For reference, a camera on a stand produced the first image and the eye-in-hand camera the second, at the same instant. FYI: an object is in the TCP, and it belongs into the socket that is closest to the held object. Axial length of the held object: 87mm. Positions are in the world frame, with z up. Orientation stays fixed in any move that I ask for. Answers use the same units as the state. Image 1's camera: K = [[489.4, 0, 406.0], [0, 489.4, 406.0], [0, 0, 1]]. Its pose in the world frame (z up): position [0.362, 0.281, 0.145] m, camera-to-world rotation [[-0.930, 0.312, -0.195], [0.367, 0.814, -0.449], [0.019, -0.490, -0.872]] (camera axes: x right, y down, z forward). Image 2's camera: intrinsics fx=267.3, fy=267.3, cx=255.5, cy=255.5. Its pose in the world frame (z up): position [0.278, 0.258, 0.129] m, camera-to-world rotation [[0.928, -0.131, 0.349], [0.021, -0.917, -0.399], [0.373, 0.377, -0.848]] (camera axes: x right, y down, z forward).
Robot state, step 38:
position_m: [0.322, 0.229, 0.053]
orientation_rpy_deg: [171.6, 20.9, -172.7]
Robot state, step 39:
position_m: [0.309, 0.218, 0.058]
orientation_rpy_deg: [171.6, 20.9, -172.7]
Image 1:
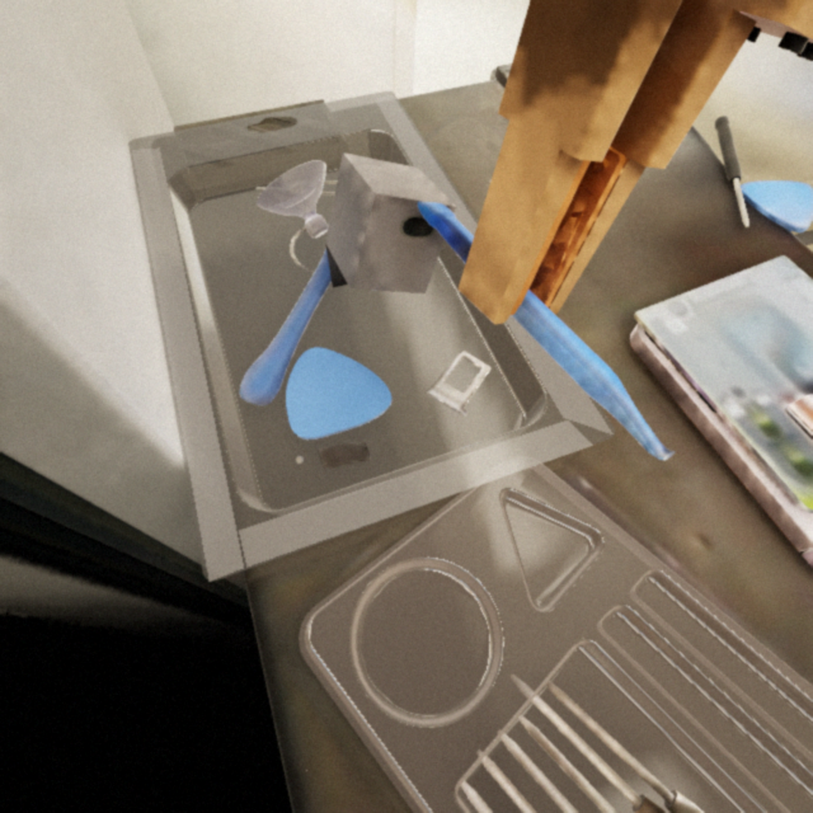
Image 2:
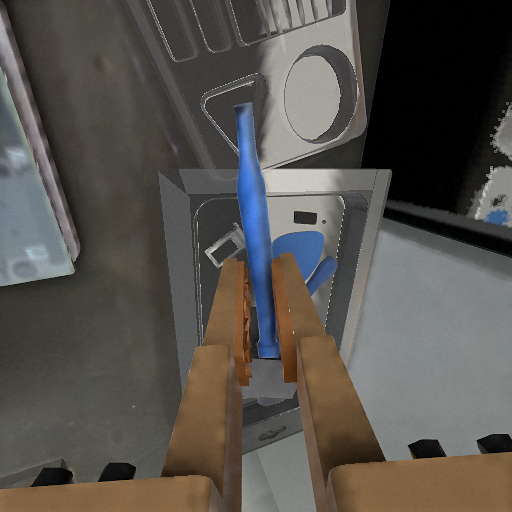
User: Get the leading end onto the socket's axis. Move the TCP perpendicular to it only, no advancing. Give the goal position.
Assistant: [0.311, 0.220, 0.051]
